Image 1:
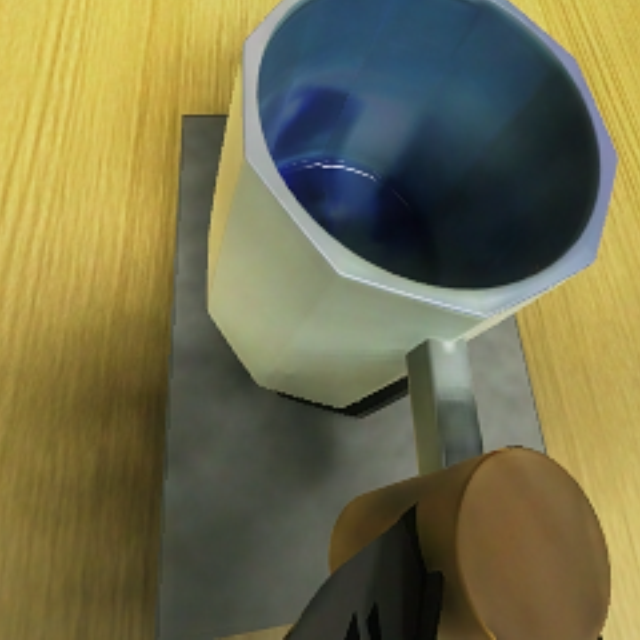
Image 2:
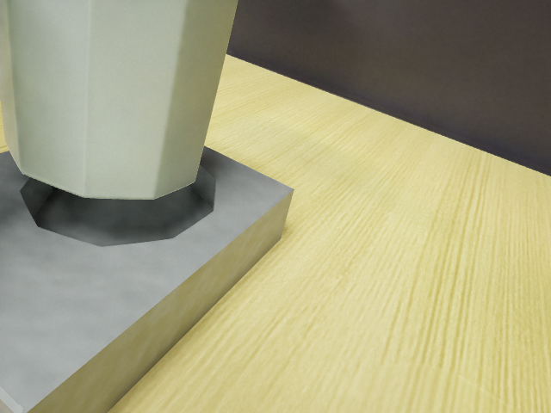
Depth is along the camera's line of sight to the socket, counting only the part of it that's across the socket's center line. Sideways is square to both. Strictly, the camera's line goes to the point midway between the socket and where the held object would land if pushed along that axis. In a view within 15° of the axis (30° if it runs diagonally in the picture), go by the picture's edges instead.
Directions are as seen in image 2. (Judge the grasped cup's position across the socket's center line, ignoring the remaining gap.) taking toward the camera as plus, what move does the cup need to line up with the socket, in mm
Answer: +8 mm
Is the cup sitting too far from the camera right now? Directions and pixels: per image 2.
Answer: Yes
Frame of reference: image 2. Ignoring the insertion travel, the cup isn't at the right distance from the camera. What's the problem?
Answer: It's too far from the camera.
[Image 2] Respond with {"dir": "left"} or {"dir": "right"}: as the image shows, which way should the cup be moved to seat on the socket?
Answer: {"dir": "right"}
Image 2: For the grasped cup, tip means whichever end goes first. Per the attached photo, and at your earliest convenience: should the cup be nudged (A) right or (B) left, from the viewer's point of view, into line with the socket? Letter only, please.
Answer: A
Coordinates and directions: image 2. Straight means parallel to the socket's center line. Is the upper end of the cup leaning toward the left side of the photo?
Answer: No
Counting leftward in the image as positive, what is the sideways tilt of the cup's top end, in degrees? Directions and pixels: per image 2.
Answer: -7°
